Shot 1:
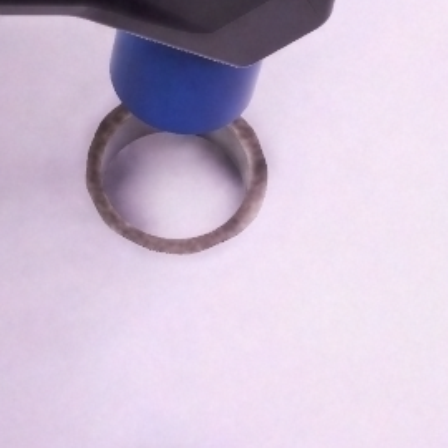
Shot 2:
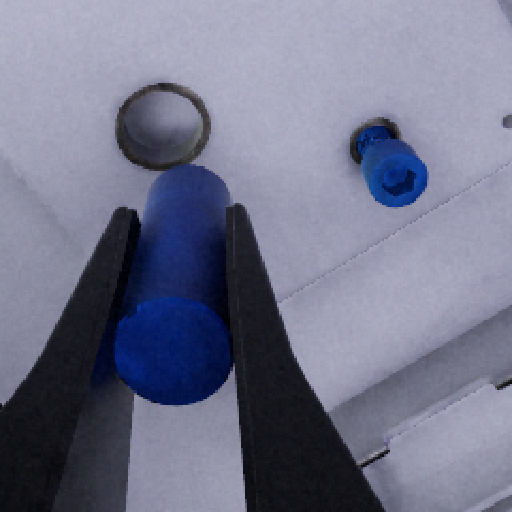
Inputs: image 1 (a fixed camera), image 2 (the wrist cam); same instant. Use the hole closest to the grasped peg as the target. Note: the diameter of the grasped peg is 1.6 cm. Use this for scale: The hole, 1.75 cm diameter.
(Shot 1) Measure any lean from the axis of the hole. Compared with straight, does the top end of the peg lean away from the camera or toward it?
away

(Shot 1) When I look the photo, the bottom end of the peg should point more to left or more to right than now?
right

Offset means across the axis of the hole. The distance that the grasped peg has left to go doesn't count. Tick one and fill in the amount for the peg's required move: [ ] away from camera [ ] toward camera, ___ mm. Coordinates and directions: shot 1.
Away from camera, 3.9 mm
